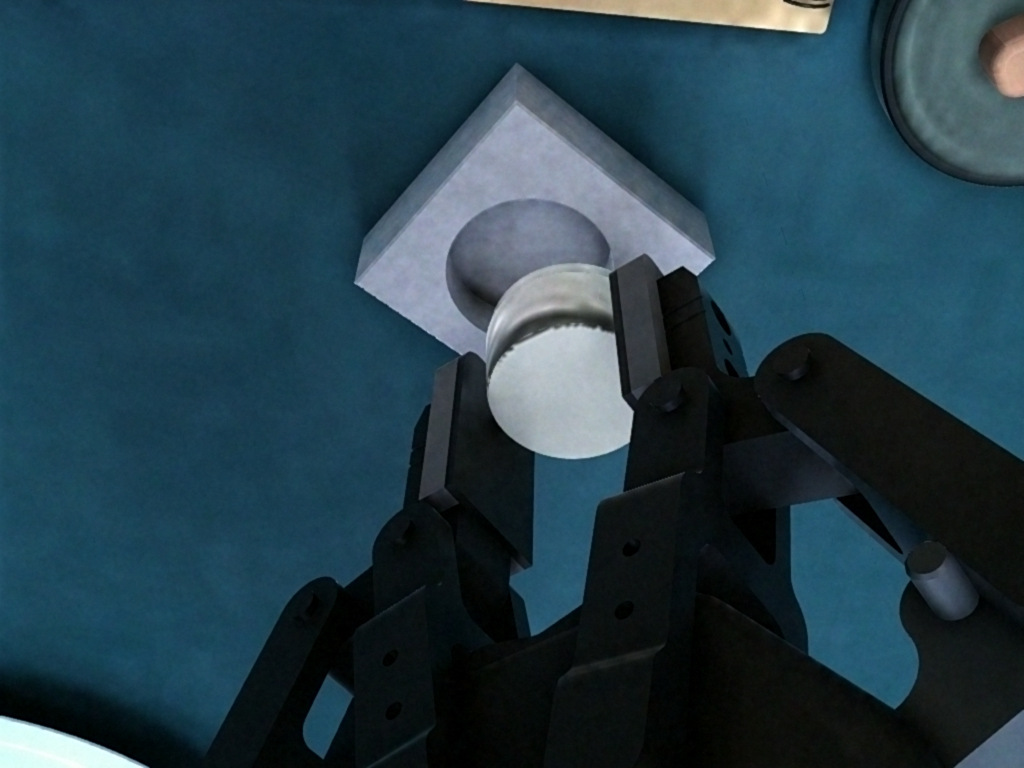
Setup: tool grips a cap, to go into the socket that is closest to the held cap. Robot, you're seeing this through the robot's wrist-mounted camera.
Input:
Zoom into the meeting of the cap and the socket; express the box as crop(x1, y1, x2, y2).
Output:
crop(440, 30, 860, 450)
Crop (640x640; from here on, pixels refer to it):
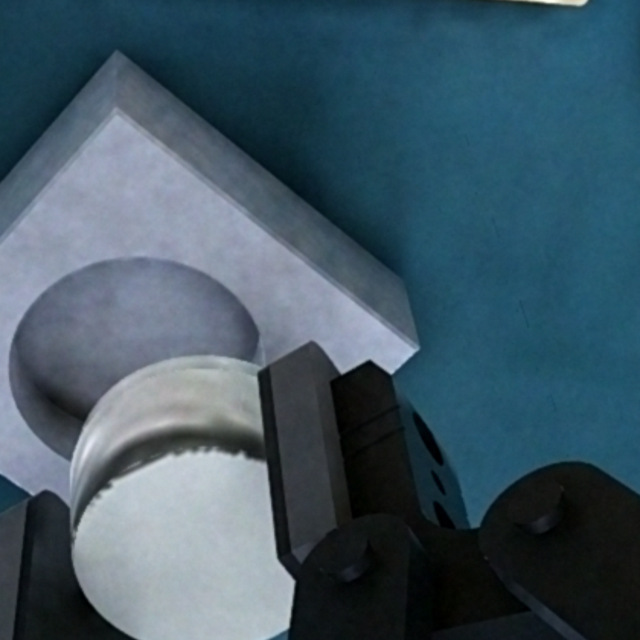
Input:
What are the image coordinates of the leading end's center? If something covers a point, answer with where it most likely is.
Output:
[200, 460]
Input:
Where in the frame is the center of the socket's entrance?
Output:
[136, 371]
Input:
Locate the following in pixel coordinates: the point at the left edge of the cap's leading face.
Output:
[76, 464]
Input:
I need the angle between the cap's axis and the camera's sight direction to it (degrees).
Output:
35°
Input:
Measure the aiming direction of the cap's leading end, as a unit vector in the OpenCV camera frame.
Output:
[0.02, -0.60, 0.80]
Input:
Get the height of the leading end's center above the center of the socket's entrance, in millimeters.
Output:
21.0 mm
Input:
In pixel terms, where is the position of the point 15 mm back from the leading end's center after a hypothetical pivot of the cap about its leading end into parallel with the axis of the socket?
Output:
[205, 534]
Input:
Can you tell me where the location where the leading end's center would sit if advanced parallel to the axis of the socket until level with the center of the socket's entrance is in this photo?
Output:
[195, 369]
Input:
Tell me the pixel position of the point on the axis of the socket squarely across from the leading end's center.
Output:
[137, 462]
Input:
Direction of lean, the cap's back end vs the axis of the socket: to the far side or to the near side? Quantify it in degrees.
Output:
0°
